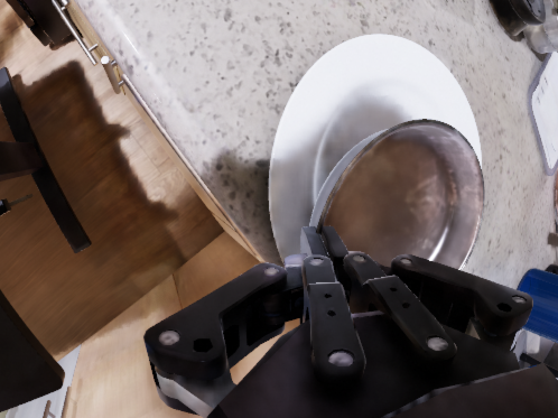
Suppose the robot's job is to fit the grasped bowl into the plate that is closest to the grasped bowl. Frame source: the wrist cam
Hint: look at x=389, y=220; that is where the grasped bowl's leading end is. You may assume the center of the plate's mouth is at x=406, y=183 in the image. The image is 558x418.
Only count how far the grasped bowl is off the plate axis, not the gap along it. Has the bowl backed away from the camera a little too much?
No
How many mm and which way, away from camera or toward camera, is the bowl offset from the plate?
30.0 mm toward the camera.
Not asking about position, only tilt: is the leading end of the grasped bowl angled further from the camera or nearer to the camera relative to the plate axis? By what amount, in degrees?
3° further
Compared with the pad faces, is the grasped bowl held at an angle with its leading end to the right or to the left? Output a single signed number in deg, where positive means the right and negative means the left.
-13
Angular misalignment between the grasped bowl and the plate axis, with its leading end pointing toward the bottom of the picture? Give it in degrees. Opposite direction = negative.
-10
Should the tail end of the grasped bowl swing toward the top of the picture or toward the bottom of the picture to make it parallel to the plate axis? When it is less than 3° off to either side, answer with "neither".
Up
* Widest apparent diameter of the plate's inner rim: 276 px
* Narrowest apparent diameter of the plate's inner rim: 198 px
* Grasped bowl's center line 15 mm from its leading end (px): x=403, y=229
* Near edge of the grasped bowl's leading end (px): x=314, y=208
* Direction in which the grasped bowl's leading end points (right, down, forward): [-0.21, -0.23, 0.95]
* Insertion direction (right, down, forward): [-0.29, -0.08, 0.95]
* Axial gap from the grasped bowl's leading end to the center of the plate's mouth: 20.2 mm
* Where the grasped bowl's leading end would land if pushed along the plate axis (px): x=370, y=215
